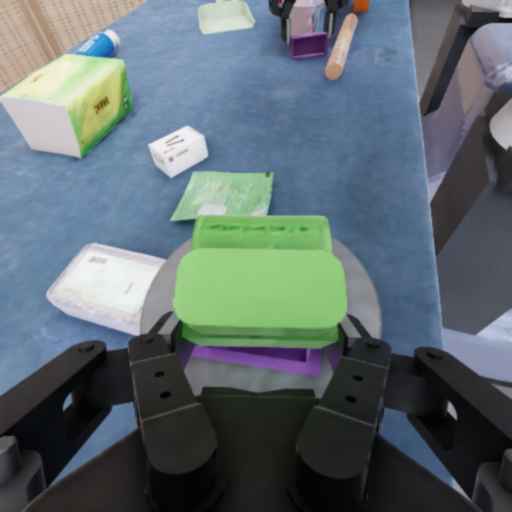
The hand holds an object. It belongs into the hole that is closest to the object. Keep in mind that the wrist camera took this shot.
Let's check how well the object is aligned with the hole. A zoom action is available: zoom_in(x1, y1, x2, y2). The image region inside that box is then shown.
zoom_in(160, 140, 440, 420)
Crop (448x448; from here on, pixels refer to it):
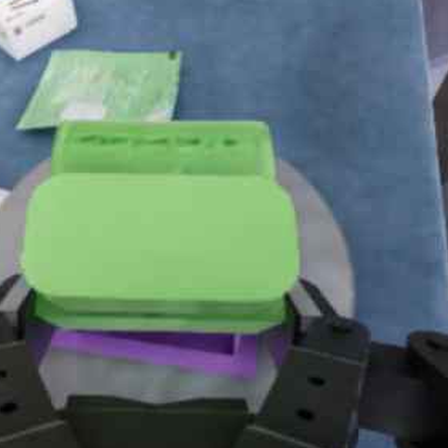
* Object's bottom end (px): (161, 236)
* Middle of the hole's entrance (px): (157, 257)
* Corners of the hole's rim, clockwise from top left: (95, 181), (249, 196), (238, 356), (50, 327)
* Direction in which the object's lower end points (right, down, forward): [0.02, 0.38, 0.93]
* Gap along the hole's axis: 21.7 mm
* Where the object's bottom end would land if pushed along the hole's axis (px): (164, 265)
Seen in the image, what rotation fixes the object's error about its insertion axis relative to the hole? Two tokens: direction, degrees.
clockwise 8
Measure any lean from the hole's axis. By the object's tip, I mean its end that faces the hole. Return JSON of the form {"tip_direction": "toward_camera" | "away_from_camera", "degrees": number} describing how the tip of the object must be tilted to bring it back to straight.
{"tip_direction": "toward_camera", "degrees": 15}
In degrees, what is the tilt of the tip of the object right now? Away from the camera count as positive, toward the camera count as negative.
+15°
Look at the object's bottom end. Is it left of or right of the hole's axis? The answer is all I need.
Right
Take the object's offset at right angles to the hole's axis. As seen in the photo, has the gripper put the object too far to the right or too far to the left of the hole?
It has put it too far to the right.
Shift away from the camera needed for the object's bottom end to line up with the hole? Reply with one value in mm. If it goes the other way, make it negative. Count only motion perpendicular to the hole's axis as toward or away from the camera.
4.0
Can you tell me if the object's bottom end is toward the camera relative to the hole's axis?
Yes
